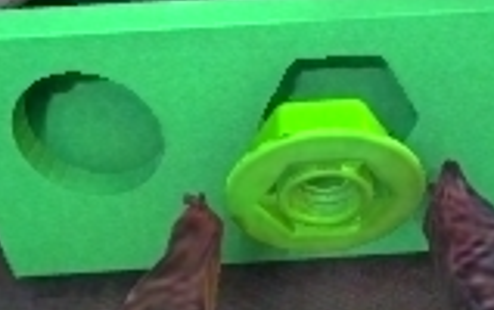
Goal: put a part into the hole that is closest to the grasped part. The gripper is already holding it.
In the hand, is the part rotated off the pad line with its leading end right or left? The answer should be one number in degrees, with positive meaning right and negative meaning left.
0

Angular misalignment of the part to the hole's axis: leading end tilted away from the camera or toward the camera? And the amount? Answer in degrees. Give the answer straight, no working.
toward, 14 degrees

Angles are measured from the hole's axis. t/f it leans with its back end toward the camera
false
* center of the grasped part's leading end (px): (319, 147)
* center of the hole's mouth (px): (338, 123)
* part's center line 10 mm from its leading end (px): (324, 189)
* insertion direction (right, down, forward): [-0.05, -0.61, 0.79]
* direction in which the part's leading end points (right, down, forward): [-0.07, -0.78, 0.62]
